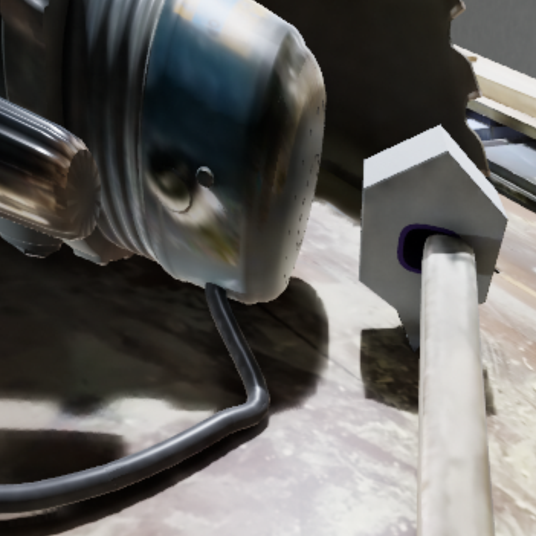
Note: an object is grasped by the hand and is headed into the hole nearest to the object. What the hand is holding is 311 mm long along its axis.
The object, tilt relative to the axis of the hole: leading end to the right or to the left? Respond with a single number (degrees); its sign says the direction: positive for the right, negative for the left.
5
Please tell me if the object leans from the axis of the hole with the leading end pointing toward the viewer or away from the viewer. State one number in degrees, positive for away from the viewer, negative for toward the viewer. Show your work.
Leading end at (448, 252)
50 mm back along its center line: (450, 317)
If it were straight, that would be at (458, 302)
The difference has a component of 13.5 px away from the viewer
At about 2.18 px/mm, that's 13.5 / 2.18 = 6.2 mm
Its back end leans asin(6.2 / 50) = 7° that way, so its leading end points toward the viewer
Answer: -7
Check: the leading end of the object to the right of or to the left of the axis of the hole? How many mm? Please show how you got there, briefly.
Leading end at (448, 252), hole at (430, 251)
Gap along the axis ≈ 2.3 mm
Pushed straight in, it lands at (447, 250)
Its miss has a component of 17.0 px to the right
Scale that way ≈ 1.97 px/mm
Offset = 17.0 / 1.97 = 8.6 mm
Answer: 8.6 mm right
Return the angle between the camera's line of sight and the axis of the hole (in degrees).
22
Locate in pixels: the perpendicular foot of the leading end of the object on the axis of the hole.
(431, 253)
